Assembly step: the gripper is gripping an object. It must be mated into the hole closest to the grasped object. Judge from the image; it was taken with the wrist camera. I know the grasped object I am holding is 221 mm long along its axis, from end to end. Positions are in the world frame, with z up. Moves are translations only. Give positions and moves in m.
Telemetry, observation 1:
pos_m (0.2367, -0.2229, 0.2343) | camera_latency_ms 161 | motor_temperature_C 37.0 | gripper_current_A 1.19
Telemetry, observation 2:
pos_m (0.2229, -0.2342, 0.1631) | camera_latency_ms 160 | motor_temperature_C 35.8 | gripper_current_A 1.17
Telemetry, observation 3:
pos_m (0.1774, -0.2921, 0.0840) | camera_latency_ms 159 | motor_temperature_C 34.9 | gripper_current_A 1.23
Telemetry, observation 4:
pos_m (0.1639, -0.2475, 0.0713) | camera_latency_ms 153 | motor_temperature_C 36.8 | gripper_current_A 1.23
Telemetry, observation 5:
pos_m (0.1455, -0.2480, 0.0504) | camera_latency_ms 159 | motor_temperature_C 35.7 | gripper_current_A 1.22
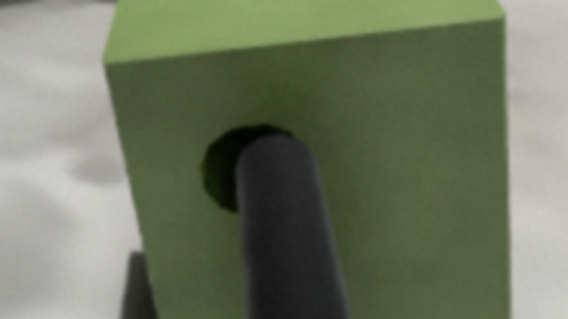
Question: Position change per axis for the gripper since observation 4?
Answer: (-0.0184, -0.0005, -0.0209)
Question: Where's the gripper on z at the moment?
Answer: 0.0504
